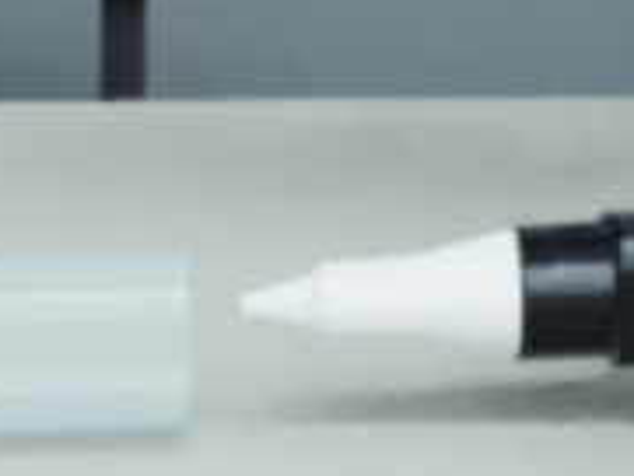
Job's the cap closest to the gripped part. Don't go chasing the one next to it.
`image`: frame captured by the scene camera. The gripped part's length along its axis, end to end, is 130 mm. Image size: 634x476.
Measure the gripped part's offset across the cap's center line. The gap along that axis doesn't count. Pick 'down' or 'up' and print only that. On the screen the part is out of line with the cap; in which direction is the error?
up

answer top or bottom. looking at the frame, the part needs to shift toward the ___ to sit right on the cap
bottom

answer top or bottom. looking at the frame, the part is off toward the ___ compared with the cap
top
